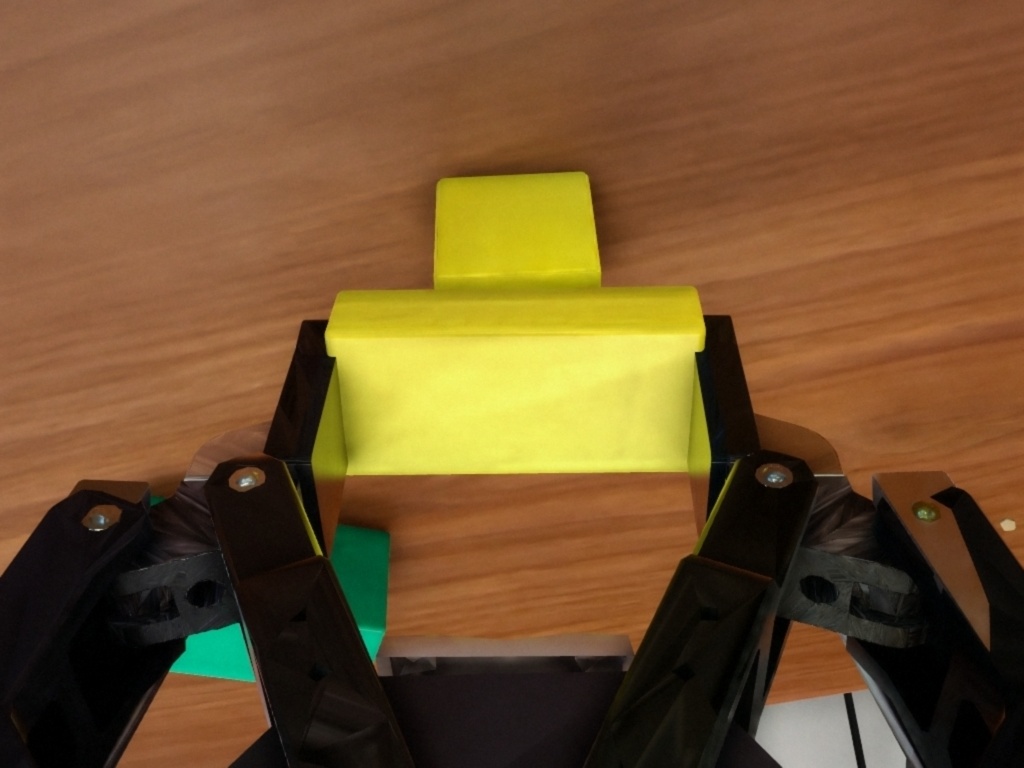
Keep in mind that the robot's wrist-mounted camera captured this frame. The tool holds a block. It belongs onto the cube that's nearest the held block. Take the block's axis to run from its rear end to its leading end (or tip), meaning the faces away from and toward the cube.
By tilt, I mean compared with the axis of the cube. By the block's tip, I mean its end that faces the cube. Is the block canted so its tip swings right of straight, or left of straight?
Right
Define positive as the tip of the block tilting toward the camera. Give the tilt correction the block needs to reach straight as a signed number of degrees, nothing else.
11
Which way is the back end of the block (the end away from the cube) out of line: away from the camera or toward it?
Toward it
